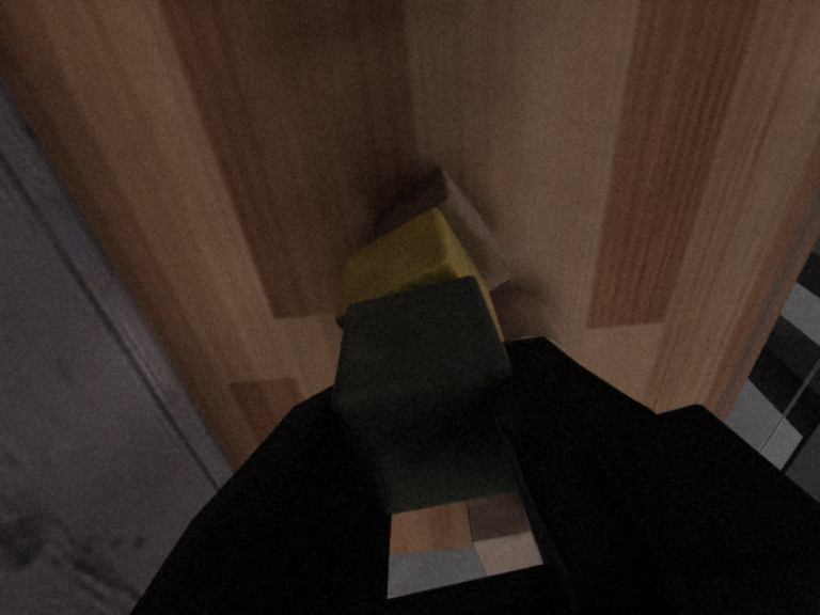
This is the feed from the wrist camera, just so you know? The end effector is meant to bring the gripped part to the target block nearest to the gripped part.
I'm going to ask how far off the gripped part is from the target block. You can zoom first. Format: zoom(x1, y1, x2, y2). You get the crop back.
zoom(210, 170, 530, 490)
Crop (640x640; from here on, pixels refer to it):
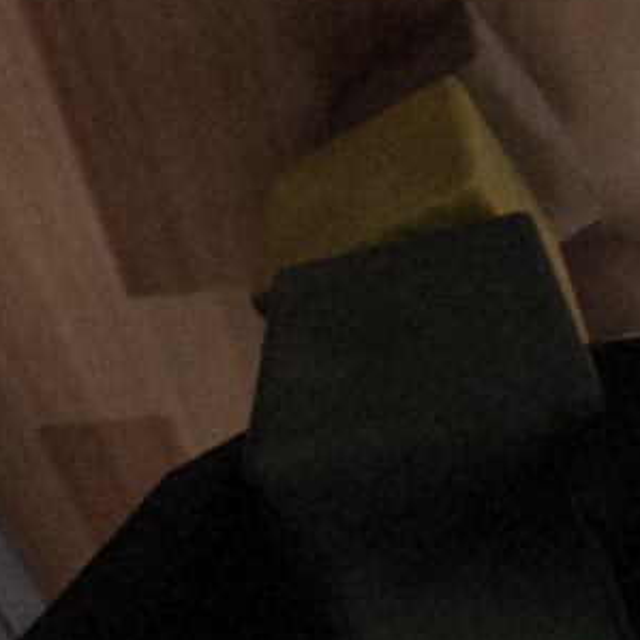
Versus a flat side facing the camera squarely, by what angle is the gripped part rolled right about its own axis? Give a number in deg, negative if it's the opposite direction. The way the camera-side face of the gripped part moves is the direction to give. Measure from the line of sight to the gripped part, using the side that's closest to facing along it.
-7
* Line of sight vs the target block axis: 39 deg
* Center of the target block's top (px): (427,335)
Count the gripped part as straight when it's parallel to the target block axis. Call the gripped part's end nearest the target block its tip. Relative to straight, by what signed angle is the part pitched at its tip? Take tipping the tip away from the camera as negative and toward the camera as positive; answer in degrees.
-5°
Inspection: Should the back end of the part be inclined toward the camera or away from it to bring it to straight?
The back end should be inclined 5° away from the camera.
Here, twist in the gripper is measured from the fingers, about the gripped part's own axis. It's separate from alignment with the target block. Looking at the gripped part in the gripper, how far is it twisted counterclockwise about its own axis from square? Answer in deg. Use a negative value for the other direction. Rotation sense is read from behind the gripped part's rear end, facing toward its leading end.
-6
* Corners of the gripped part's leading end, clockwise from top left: (267,265), (532,205), (571,426), (342,472)
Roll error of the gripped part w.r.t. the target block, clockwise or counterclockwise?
Clockwise
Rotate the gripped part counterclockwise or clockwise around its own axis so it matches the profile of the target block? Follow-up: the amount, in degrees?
19 deg counterclockwise
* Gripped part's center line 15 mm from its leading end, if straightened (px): (438,457)
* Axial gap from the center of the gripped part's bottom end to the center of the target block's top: 2.6 mm
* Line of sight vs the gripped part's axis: 35 deg
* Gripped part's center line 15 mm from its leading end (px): (439,446)
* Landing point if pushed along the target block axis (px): (427,335)
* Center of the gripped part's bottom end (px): (429,351)
